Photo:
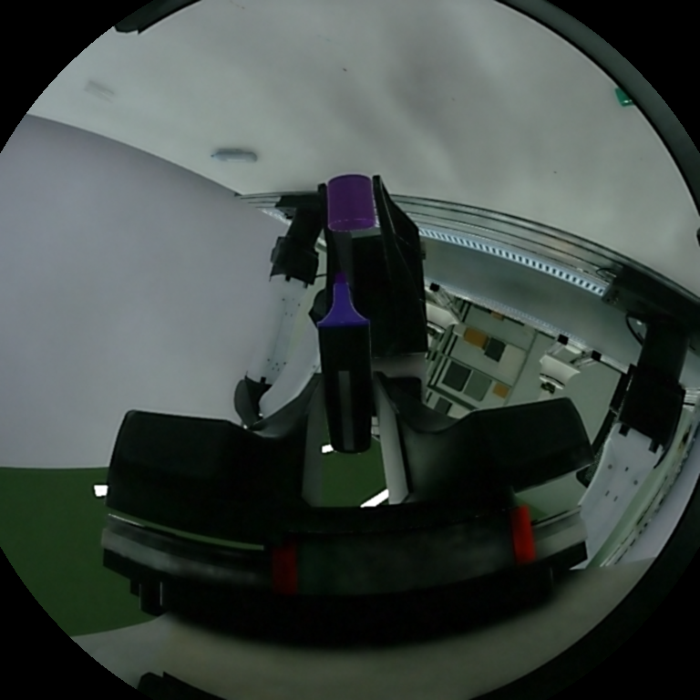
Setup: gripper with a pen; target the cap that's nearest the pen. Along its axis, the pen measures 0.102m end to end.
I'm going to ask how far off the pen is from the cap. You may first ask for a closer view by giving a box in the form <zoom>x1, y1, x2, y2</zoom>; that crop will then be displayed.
<zoom>280, 190, 440, 350</zoom>
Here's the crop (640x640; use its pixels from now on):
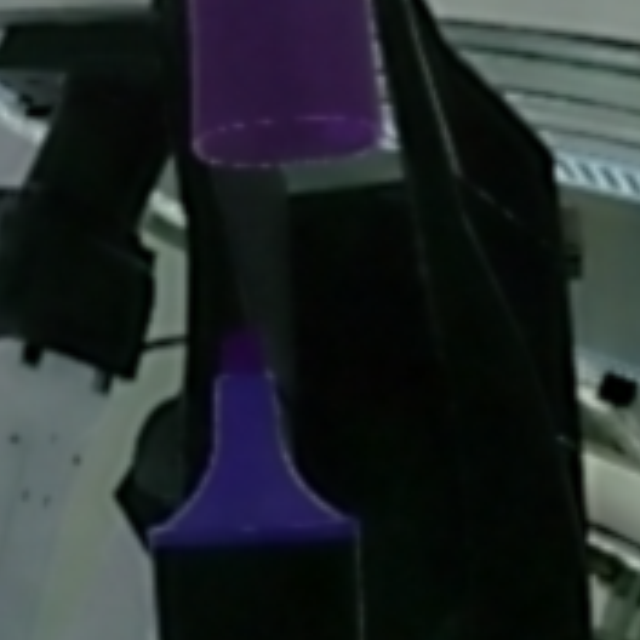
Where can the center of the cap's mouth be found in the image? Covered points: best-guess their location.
(289, 142)
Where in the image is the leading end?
(242, 326)
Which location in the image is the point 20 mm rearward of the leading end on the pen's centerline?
(251, 478)
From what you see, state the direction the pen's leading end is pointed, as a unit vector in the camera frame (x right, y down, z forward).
[-0.05, -0.98, -0.17]
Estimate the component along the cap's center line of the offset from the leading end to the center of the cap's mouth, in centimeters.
2.9
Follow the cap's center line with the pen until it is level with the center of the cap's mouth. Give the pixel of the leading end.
(233, 129)
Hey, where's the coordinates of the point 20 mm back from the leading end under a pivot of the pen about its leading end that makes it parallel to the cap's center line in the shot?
(249, 477)
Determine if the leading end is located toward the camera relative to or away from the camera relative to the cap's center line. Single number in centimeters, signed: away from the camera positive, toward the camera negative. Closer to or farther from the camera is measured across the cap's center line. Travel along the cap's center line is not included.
-0.5
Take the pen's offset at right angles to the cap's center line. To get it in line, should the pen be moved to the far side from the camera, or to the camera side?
To the far side from the camera, 5 mm.
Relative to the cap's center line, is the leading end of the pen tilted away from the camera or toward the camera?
Toward
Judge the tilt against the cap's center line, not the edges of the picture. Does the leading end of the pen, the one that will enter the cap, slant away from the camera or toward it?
toward
